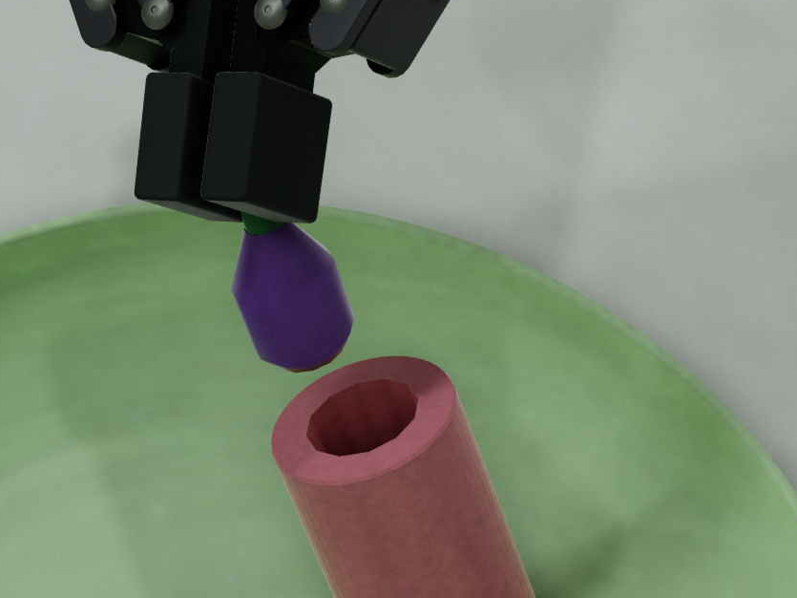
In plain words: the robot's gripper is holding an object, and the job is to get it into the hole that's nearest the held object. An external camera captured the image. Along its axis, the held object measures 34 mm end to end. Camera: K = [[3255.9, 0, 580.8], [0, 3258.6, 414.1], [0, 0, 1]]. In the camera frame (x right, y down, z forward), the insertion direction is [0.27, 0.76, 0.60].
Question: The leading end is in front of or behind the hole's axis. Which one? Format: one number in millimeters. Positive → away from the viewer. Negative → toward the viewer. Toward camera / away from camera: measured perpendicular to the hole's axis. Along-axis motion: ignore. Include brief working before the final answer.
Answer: Leading end at (310, 350), hole at (362, 417)
Gap along the axis ≈ 13.0 mm
Pushed straight in, it lands at (338, 417)
Its miss has a component of 8.7 px away from the viewer
Scale that way ≈ 3.89 px/mm
Offset = 8.7 / 3.89 = 2.2 mm
Final answer: 2.2
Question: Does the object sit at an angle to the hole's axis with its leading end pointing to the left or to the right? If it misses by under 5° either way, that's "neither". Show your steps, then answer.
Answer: Leading end at (310, 350)
20 mm back along its center line: (270, 240)
If it were straight, that would be at (265, 242)
The difference has a component of 5.1 px to the right
At about 7.04 px/mm, that's 5.1 / 7.04 = 0.7 mm
Its back end leans asin(0.7 / 20) = 2° that way, so its leading end points to the left
Final answer: neither
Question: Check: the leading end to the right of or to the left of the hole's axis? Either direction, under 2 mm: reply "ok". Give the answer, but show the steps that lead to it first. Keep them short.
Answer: Leading end at (310, 350), hole at (362, 417)
Gap along the axis ≈ 13.0 mm
Pushed straight in, it lands at (338, 417)
Its miss has a component of 22.5 px to the left
Scale that way ≈ 6.77 px/mm
Offset = 22.5 / 6.77 = 3.3 mm
Final answer: left
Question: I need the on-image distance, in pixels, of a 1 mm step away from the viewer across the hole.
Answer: 3.9
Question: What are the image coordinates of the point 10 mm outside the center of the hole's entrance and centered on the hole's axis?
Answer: (341, 365)
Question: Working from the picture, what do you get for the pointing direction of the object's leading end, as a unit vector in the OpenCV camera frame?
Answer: [0.24, 0.77, 0.59]
